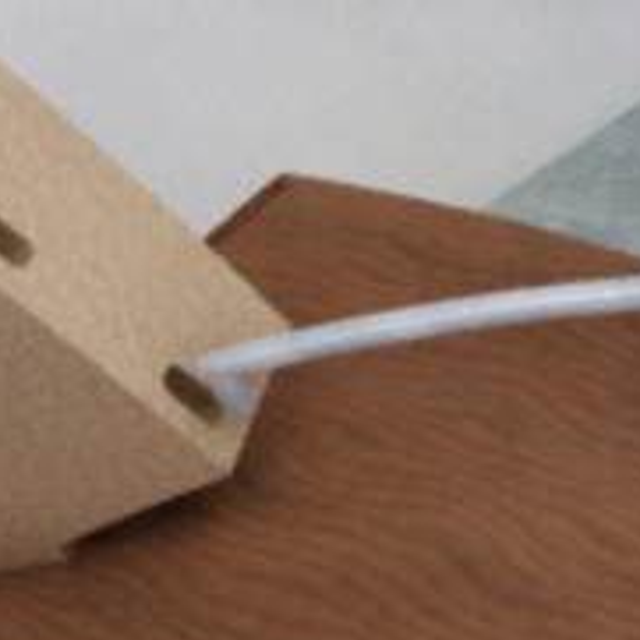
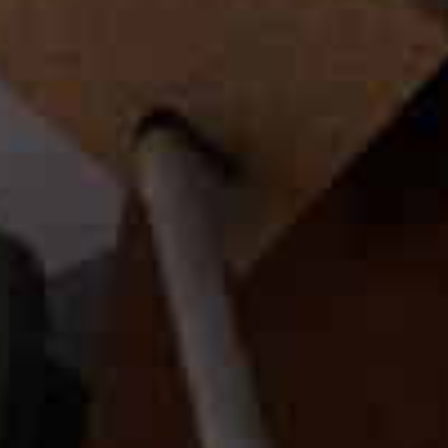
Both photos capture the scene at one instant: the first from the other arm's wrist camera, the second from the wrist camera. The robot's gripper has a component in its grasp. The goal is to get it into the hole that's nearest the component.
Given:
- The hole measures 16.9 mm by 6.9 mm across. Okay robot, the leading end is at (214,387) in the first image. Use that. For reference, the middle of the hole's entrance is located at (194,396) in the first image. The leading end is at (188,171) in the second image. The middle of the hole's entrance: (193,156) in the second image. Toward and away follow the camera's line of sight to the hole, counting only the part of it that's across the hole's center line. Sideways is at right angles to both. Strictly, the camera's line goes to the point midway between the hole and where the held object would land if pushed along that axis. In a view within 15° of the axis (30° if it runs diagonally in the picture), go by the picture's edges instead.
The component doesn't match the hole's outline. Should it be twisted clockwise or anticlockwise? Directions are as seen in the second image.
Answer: anticlockwise
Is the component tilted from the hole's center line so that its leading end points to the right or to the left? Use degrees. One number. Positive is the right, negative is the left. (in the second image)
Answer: -14
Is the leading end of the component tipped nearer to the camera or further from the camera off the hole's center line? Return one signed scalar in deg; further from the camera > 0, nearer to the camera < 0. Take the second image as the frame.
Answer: -1
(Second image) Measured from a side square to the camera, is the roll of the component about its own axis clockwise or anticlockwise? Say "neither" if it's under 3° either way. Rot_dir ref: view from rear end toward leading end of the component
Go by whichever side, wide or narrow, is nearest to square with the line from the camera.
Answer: Anticlockwise
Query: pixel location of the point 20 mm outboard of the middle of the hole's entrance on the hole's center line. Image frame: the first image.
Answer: (272,363)
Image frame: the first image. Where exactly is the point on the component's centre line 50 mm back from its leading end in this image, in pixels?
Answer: (464,336)
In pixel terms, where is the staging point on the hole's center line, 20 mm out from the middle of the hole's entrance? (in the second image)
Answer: (176,216)
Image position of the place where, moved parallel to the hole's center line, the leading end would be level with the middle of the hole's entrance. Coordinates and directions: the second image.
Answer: (193,156)
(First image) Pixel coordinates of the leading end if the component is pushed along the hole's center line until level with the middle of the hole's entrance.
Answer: (193,396)
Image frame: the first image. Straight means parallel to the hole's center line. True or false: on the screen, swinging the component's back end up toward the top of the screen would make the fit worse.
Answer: False
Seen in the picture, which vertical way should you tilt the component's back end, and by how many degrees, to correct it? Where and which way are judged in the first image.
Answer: Up, 8°
